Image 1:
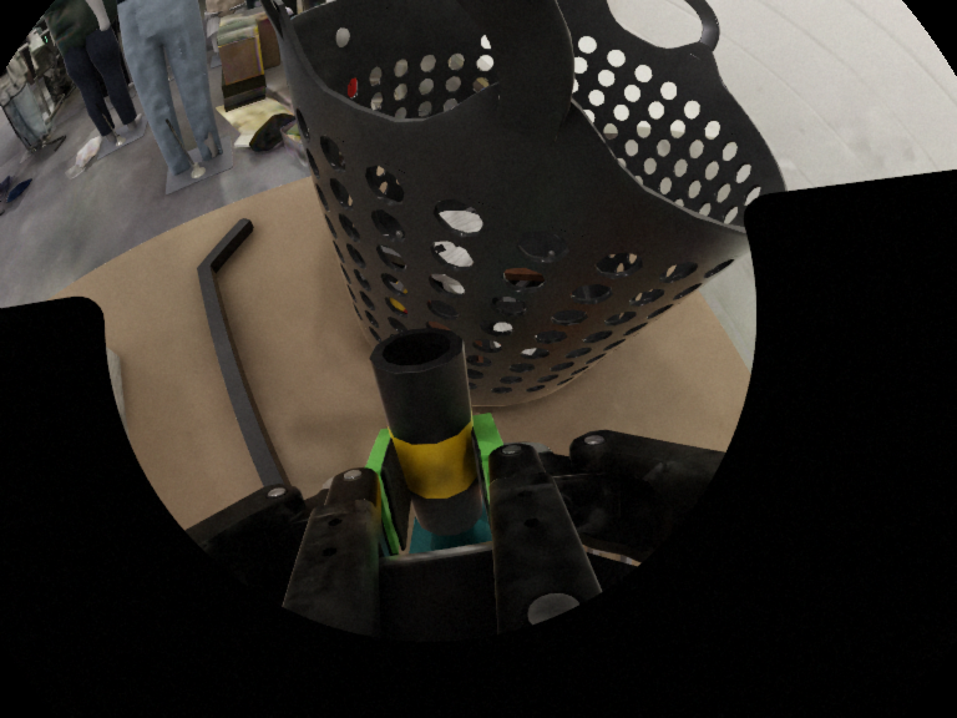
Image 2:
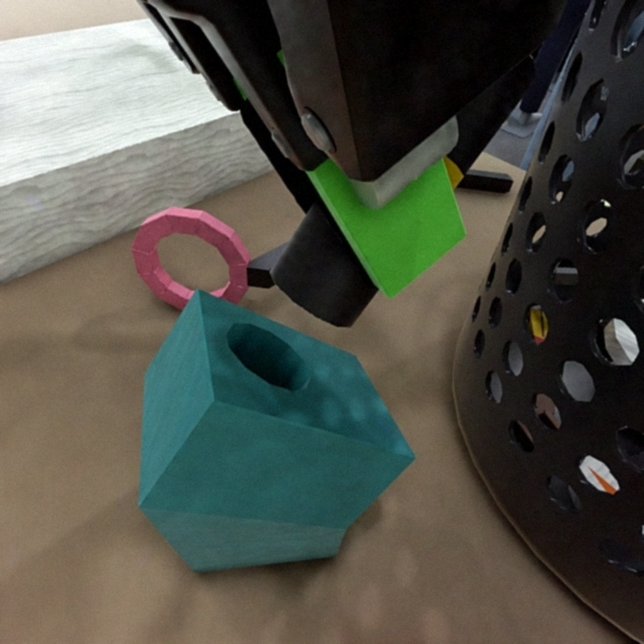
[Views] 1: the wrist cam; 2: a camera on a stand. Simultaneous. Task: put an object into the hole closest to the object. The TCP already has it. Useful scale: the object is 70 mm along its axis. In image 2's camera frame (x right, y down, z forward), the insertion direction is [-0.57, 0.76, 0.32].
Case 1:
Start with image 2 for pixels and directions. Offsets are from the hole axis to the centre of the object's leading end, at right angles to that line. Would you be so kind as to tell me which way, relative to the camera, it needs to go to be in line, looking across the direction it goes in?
Toward the camera

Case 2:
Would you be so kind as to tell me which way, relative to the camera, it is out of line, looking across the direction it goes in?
Away from the camera
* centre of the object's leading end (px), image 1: (449, 508)
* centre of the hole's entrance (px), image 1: (462, 540)
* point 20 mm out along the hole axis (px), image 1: (457, 511)
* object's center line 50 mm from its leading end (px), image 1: (427, 405)
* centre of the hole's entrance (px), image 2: (269, 354)
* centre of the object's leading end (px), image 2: (311, 297)
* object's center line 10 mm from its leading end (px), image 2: (332, 267)
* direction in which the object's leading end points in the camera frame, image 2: [-0.56, 0.77, 0.30]
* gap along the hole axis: 19 mm
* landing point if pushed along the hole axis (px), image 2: (273, 349)
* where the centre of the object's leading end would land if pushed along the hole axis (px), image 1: (454, 536)
